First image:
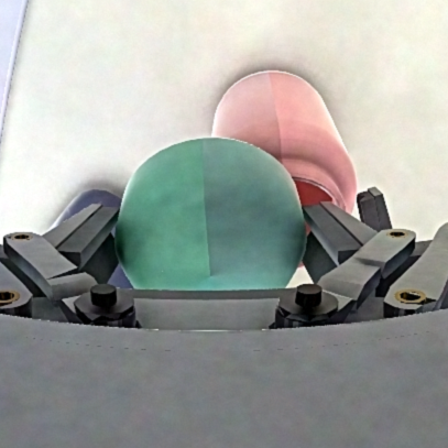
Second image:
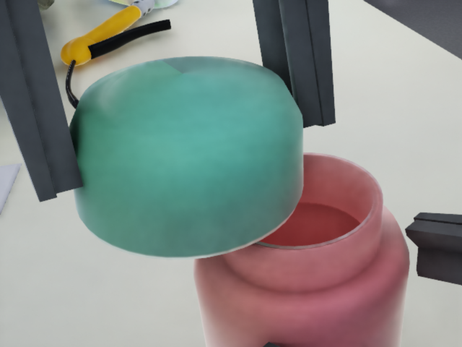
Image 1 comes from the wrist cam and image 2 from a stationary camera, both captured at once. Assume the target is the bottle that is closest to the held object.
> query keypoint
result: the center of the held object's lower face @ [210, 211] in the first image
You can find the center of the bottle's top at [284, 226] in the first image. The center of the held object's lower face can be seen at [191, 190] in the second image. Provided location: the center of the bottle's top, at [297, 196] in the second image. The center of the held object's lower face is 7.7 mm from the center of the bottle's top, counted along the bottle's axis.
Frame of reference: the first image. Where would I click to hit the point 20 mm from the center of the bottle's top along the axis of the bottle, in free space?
[287, 255]
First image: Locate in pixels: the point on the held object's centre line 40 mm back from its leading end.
[210, 274]
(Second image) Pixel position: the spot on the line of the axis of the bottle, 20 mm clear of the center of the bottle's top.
[295, 146]
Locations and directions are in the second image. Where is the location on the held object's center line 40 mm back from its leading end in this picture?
[183, 76]
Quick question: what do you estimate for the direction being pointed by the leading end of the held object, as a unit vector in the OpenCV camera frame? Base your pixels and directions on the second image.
[0.02, 0.85, 0.53]
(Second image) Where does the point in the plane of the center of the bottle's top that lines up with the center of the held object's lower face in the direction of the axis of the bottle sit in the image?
[194, 208]
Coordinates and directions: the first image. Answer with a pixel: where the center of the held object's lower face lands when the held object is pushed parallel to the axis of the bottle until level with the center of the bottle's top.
[211, 201]
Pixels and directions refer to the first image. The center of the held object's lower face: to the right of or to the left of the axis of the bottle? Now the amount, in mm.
left, 32.0 mm
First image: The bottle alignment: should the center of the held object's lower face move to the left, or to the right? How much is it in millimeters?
right, 32.0 mm
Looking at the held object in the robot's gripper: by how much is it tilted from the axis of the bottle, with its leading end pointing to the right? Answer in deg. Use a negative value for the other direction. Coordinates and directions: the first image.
-4
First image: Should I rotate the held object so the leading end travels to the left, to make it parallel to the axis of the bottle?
no
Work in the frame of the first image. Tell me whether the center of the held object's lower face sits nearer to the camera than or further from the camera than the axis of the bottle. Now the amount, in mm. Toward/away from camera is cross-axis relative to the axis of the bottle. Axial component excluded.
nearer, 14.1 mm
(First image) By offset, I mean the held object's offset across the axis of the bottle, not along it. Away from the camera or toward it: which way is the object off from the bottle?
toward
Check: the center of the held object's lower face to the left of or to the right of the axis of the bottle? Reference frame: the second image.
left
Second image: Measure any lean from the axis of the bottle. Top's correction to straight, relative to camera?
2° toward the camera.
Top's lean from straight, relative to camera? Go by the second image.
2° away from the camera.
